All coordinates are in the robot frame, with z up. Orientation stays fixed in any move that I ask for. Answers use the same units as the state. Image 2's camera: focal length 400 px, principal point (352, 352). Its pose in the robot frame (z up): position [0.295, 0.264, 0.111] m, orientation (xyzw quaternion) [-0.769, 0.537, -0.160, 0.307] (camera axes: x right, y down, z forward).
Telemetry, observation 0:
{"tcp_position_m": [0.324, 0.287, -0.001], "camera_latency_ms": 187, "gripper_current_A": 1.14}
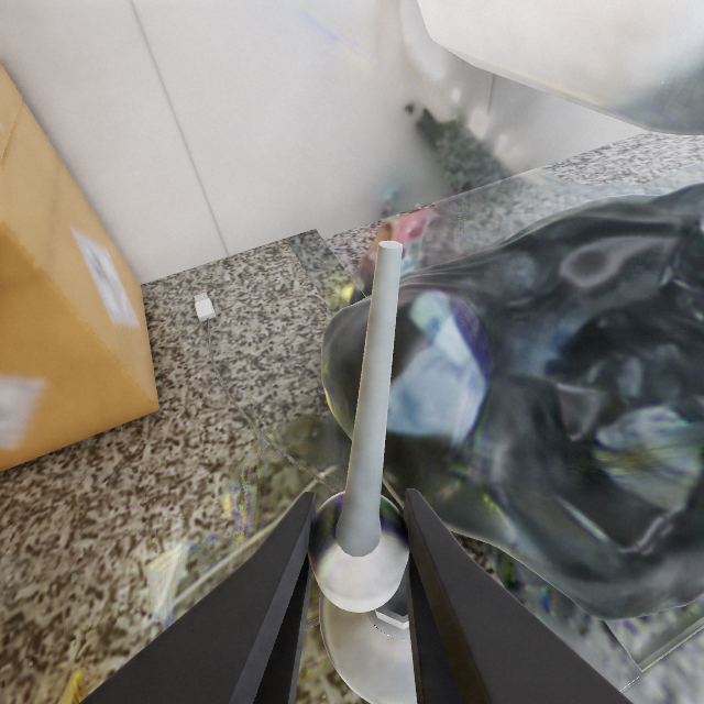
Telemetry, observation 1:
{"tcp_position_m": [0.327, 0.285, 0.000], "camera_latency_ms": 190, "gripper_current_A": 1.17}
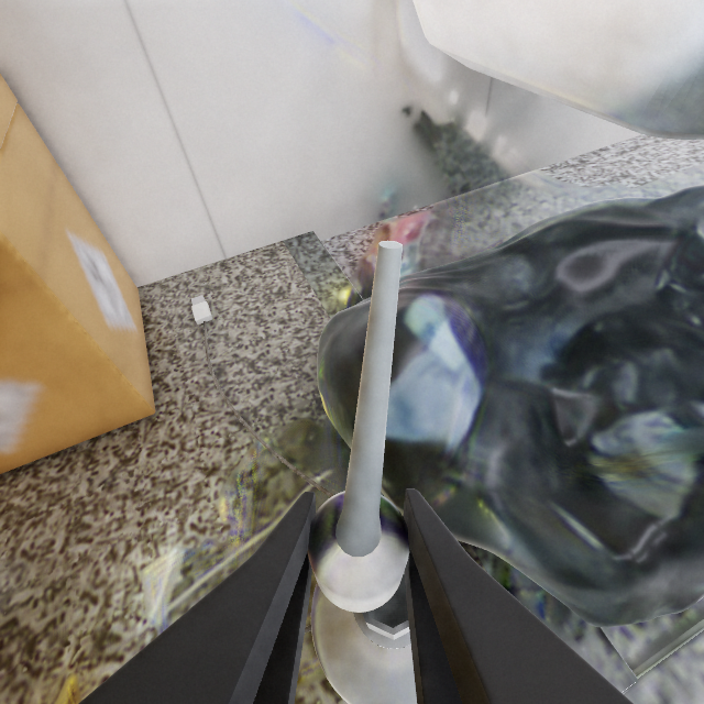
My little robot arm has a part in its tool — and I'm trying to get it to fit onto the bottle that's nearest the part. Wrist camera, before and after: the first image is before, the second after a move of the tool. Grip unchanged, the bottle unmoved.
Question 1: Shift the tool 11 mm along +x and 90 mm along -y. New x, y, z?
[0.338, 0.195, 0.000]
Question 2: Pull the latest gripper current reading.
1.17 A
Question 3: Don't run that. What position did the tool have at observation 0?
[0.324, 0.287, -0.001]
